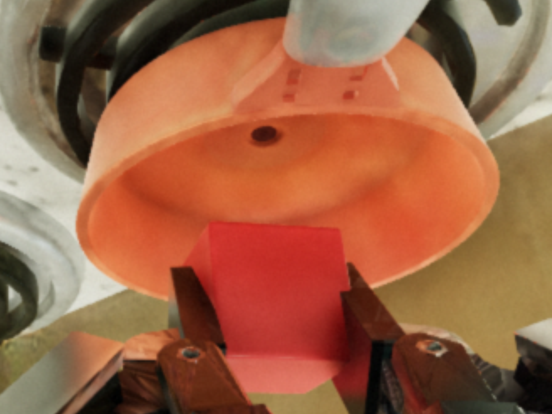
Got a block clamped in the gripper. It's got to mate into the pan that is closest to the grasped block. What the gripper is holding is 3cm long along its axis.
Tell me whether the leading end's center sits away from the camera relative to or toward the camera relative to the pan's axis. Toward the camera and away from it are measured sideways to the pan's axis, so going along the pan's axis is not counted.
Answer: Away
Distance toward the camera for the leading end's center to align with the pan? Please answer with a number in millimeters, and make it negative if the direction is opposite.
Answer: +7
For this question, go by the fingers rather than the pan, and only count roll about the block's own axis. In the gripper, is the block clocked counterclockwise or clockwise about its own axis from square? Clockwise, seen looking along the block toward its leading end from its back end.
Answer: Clockwise
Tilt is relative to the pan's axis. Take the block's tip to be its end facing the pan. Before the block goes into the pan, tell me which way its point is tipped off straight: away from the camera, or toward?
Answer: Toward
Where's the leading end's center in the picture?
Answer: (253, 250)
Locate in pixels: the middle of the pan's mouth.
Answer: (277, 227)
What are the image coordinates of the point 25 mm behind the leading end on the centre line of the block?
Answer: (265, 355)
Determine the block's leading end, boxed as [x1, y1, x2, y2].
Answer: [175, 218, 342, 276]
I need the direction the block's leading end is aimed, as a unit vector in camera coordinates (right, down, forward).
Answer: [-0.01, -0.91, 0.42]
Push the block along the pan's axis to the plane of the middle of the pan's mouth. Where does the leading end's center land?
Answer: (253, 244)
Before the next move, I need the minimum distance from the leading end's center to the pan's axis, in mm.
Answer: 9 mm
